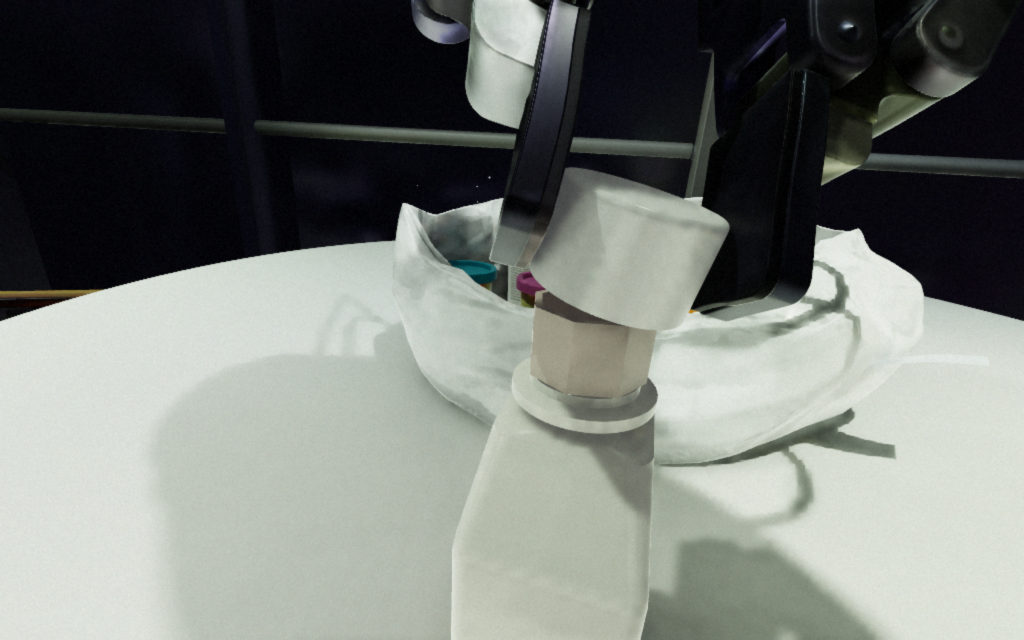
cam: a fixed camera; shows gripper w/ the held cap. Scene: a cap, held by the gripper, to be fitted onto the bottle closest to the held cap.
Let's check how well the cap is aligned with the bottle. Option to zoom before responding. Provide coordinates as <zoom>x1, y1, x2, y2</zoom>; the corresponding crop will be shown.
<zoom>440, 110, 740, 410</zoom>
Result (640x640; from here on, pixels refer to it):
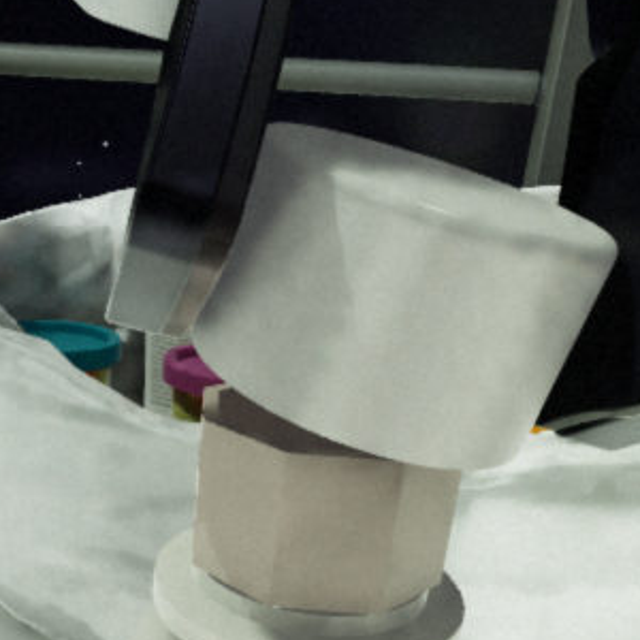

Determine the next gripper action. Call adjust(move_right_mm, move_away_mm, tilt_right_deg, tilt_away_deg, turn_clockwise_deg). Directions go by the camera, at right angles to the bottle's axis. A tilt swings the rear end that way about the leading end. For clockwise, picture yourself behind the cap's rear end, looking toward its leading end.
adjust(-1.9, 2.2, -13, 5, 0)
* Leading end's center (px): (354, 377)
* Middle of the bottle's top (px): (328, 410)
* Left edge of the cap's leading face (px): (193, 322)
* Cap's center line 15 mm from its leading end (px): (421, 213)
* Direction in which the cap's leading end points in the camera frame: [-0.26, 0.85, 0.45]
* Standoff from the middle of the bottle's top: 3.9 mm
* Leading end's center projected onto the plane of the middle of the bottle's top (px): (348, 419)
